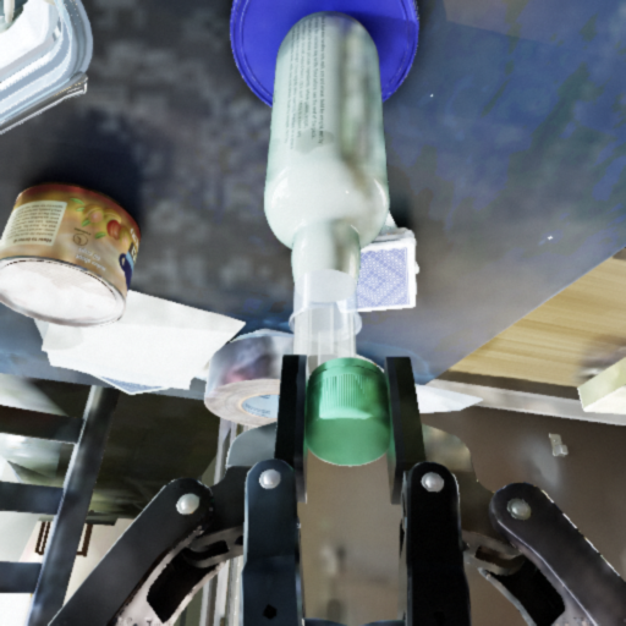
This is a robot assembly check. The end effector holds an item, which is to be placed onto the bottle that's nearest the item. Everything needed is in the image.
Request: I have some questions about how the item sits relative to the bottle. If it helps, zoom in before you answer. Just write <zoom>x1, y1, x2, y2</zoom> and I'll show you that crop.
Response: <zoom>230, 320, 400, 490</zoom>
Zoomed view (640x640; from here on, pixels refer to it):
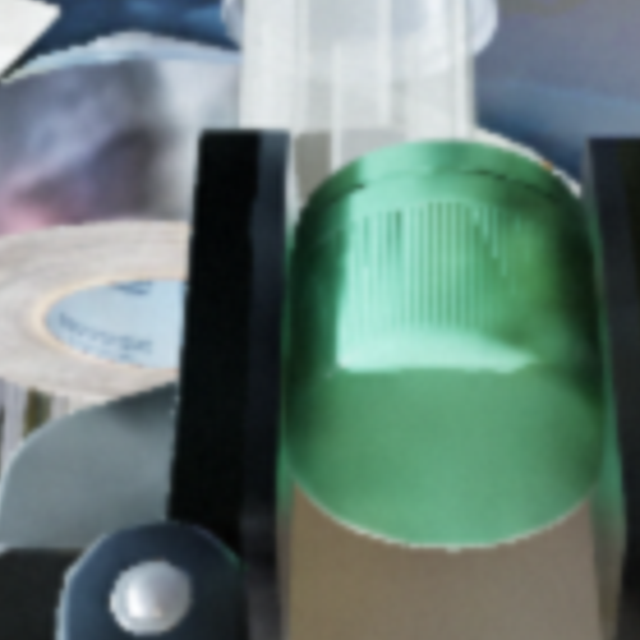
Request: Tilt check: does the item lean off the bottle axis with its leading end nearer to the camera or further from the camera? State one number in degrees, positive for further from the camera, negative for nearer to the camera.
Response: +22
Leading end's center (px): [442, 247]
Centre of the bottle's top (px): [359, 171]
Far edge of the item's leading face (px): [440, 348]
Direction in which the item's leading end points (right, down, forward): [0.03, -0.62, 0.78]
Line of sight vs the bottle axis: 66 degrees
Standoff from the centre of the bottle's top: 7.2 mm
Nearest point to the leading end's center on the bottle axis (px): [358, 251]
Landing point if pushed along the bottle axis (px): [441, 167]
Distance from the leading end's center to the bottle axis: 7.0 mm
